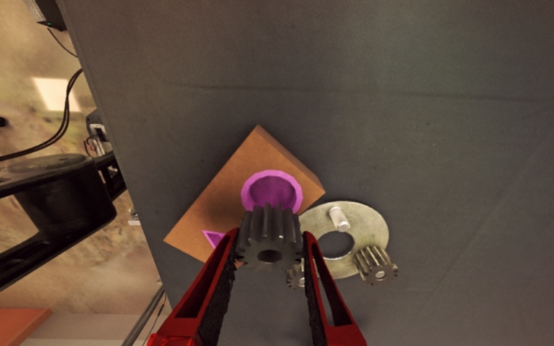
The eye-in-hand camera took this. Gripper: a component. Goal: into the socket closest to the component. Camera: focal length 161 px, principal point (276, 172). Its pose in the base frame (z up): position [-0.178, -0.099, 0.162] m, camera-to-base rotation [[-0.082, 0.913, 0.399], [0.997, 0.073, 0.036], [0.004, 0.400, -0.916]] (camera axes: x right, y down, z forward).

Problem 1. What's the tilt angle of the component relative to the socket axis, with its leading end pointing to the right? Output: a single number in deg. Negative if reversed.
-1
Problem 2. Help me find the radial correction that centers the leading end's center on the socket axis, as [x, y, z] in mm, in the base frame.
[0.2, -0.3, 0.0]
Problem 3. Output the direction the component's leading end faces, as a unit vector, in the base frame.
[-0.18, -0.02, -0.98]
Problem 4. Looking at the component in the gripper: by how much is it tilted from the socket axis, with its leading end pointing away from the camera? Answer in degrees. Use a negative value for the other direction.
-11
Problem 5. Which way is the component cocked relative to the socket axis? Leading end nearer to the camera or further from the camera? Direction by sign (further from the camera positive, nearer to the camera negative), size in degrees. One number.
-11
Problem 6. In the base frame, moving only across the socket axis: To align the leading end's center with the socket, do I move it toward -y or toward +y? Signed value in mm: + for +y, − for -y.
-0.3
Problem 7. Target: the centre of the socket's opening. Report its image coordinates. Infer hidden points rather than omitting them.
(271, 198)
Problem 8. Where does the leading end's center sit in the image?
(271, 222)
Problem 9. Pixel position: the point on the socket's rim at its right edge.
(296, 199)
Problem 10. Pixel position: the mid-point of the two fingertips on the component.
(271, 229)
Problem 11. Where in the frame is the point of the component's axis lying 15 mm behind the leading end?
(270, 241)
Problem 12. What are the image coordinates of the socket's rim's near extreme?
(272, 175)
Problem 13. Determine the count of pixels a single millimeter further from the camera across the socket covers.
0.9
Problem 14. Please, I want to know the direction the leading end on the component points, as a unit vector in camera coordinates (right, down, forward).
[-0.01, -0.56, 0.83]
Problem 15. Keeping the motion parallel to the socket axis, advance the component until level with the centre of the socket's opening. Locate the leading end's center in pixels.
(272, 198)
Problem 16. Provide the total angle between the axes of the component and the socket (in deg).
11
